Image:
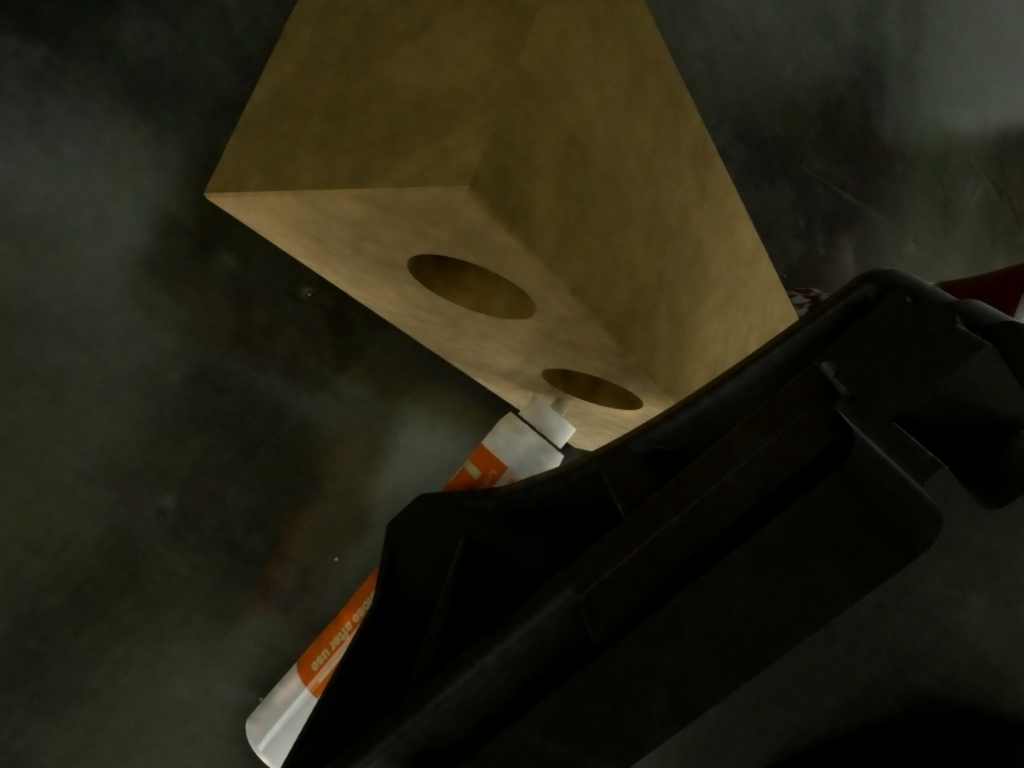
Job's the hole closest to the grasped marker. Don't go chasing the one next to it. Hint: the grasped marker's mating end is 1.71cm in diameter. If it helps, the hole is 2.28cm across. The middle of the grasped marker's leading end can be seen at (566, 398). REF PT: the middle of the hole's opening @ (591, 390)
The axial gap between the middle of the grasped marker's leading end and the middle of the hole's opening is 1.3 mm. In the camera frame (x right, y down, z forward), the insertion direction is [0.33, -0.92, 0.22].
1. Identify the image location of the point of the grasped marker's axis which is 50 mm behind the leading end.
(425, 569)

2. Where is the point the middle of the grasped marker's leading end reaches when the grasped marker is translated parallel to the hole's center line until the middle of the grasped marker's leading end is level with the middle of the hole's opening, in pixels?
(568, 393)

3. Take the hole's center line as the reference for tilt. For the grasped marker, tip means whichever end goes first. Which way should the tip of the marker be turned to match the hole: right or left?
Left

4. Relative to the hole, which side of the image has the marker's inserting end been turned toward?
Right

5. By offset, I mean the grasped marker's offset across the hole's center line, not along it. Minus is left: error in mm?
-5 mm

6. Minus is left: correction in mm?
5 mm

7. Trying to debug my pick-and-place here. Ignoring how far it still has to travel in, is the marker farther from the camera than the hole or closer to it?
Farther

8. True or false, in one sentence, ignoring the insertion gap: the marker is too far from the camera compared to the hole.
True, it is too far from the camera.

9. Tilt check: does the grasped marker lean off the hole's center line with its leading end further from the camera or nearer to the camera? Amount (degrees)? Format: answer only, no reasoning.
Nearer, 9°

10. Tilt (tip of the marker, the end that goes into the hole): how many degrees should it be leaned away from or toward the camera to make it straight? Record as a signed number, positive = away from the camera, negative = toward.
9°
